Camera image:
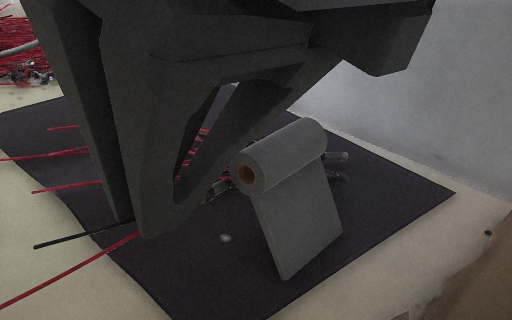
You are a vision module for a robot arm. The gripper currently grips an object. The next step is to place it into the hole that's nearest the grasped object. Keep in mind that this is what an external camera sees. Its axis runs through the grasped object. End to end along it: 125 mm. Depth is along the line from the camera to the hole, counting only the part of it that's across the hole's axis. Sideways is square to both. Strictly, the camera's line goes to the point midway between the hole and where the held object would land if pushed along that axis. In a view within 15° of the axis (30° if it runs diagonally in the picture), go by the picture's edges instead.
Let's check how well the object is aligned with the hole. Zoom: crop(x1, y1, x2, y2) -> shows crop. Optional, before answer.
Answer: crop(180, 130, 280, 230)
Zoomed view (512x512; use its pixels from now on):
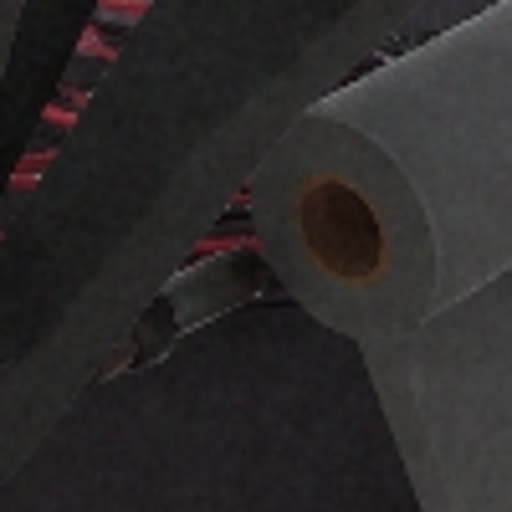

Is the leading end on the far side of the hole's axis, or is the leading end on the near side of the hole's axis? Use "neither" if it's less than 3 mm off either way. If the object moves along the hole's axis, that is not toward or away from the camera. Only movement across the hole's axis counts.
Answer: Far side

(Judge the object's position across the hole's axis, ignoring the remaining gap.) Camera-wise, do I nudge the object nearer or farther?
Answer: nearer

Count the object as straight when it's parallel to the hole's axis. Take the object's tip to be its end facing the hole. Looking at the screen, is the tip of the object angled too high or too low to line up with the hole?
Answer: Too low

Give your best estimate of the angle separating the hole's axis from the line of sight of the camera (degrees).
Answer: 48

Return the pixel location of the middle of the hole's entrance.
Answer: (340, 230)

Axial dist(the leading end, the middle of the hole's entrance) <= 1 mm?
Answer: Yes

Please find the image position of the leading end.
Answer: (254, 266)

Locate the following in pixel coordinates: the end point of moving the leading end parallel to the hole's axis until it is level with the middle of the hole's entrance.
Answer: (258, 264)

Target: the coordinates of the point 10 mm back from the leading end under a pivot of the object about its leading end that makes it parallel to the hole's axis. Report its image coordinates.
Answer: (158, 323)

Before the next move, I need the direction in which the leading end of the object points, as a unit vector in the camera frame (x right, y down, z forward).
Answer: [0.61, -0.29, 0.74]

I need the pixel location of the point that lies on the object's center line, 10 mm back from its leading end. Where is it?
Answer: (161, 312)

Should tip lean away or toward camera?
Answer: toward

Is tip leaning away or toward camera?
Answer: away

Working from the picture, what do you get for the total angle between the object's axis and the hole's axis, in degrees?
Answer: 6
